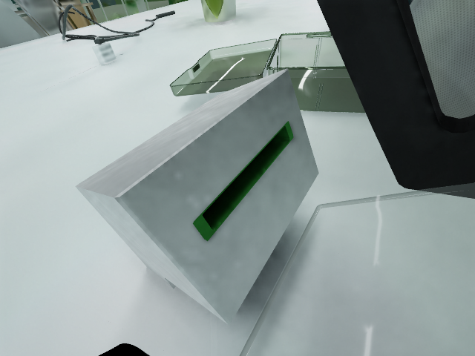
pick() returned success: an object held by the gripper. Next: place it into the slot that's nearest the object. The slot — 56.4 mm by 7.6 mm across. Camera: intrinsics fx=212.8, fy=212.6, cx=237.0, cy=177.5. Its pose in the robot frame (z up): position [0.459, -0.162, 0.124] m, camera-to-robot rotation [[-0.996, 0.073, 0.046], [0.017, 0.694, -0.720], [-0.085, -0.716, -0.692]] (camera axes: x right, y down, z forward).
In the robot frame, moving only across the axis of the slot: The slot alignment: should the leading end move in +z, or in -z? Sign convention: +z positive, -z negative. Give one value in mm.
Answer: 11.6
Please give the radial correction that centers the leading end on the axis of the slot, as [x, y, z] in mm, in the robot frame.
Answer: [-12.3, -25.9, 11.6]
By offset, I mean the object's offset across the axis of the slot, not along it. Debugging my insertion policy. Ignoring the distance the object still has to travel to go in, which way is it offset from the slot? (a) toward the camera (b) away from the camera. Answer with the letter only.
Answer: a
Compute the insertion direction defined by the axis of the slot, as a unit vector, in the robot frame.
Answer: [0.74, -0.53, -0.41]
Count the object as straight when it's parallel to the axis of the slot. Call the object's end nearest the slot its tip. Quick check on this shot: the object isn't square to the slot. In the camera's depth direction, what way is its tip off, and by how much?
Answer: Away from the camera, 14°
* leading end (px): (284, 272)
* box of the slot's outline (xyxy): [201, 125, 290, 231]
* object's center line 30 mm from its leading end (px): (433, 300)
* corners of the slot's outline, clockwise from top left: (285, 125), (290, 140), (213, 231), (201, 214)
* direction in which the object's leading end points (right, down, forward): [-0.55, 0.22, 0.80]
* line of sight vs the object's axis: 46°
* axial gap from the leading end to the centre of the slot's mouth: 22.5 mm
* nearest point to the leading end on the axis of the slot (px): (312, 169)
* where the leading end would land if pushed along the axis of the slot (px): (225, 249)
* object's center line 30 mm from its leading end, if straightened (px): (446, 335)
